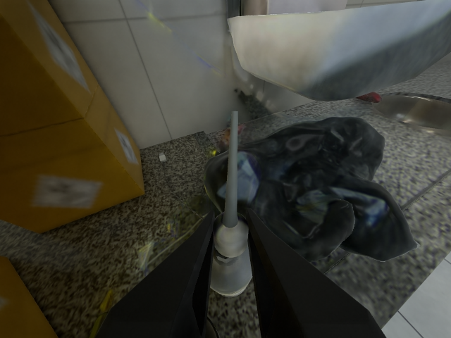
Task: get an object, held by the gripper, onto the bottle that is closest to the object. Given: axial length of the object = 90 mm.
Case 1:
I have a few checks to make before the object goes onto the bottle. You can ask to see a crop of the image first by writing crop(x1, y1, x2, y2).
crop(160, 140, 300, 280)
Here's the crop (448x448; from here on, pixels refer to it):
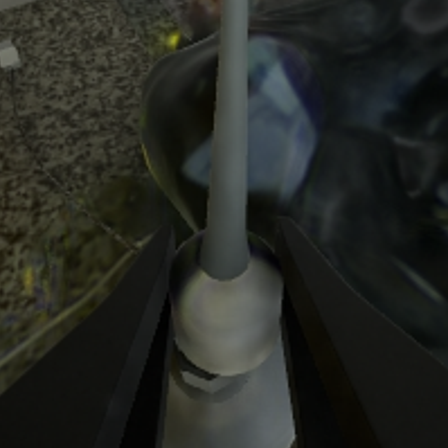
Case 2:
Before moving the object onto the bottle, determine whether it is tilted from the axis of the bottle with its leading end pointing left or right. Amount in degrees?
2° left
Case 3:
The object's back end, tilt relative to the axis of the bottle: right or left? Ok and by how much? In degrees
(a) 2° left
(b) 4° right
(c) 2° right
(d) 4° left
c
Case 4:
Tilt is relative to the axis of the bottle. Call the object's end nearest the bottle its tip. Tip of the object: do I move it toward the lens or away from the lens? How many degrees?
Away from the lens, 13°
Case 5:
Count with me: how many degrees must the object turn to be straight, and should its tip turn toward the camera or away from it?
13 degrees, away from the camera.
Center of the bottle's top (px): (207, 336)
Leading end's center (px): (226, 319)
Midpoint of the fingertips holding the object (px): (224, 241)
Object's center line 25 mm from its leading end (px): (224, 252)
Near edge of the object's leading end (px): (234, 375)
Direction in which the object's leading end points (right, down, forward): [0.04, 0.83, 0.55]
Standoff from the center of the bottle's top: 11.5 mm
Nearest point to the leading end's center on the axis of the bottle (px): (205, 321)
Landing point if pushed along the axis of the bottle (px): (227, 334)
